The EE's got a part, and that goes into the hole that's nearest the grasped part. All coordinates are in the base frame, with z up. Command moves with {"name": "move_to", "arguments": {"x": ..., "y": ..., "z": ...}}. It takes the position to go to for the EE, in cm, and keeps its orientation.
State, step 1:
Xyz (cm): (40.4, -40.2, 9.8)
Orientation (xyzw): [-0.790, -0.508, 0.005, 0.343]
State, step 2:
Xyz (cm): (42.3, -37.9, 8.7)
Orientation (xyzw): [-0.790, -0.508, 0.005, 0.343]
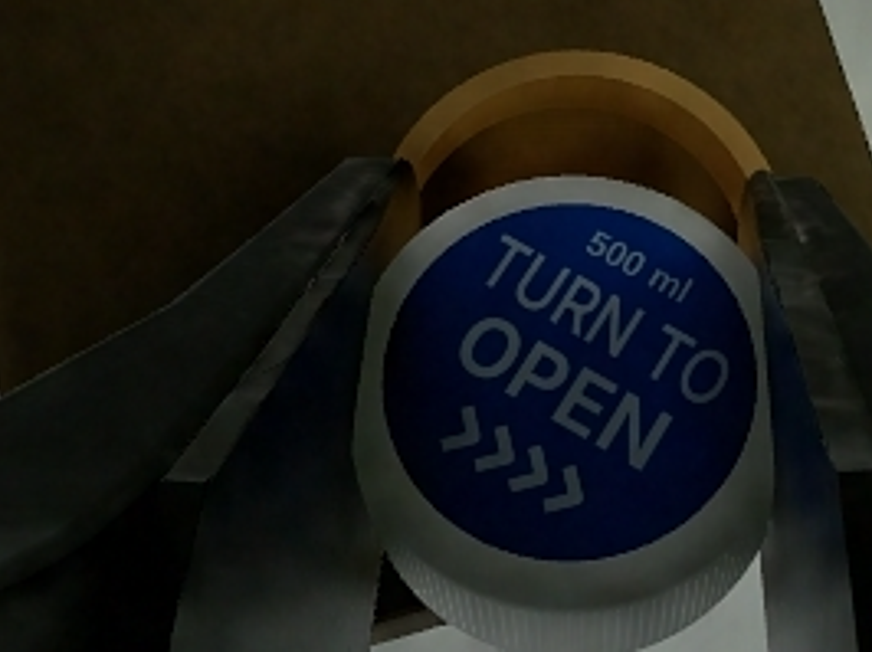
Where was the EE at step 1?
(40.4, -40.2, 9.8)
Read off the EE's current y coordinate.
-37.9
